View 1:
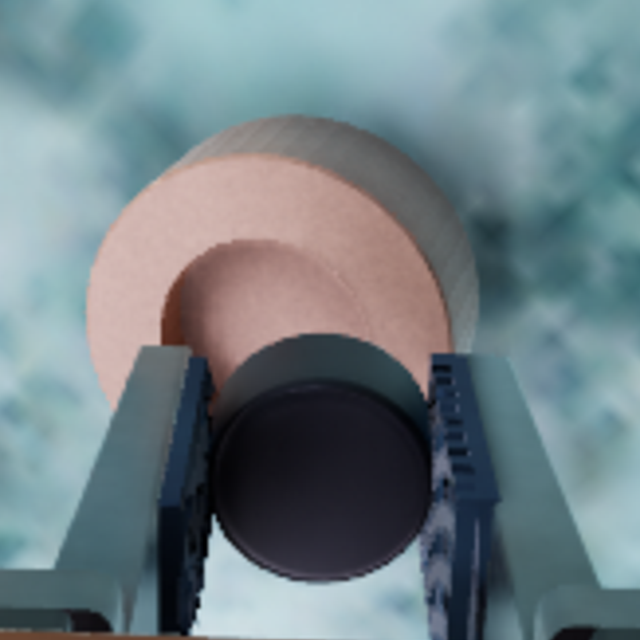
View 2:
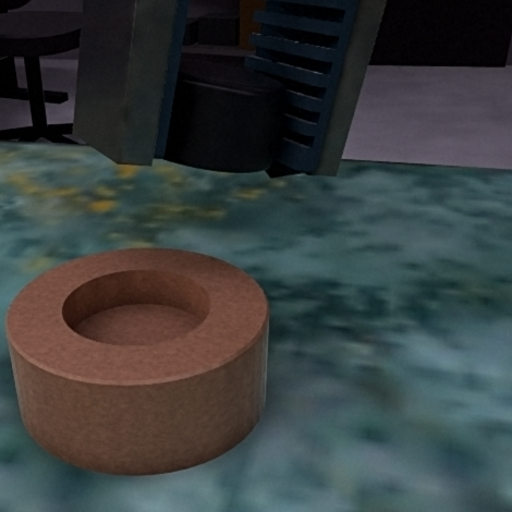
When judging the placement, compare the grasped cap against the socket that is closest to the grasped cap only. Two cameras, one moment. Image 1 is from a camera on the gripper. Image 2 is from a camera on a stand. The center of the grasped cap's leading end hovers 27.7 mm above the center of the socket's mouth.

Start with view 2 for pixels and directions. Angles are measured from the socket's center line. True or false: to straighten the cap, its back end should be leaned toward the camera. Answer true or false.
true
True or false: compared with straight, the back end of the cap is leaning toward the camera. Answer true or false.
false
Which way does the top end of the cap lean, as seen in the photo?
Right
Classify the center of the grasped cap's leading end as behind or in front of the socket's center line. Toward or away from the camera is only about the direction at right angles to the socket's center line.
Behind
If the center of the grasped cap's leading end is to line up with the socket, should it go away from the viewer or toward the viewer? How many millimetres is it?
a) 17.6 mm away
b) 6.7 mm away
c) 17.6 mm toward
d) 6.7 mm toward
d
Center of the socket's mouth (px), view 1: (263, 343)
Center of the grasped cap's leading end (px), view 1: (320, 434)
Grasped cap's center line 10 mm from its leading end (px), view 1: (320, 473)
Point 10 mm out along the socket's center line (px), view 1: (242, 371)
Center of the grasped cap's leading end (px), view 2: (200, 151)
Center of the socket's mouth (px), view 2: (136, 304)
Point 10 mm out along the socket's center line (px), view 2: (133, 258)
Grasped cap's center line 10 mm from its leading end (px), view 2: (211, 95)
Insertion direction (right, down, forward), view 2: [0.06, 0.84, 0.53]
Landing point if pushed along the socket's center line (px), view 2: (201, 285)
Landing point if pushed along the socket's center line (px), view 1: (371, 349)
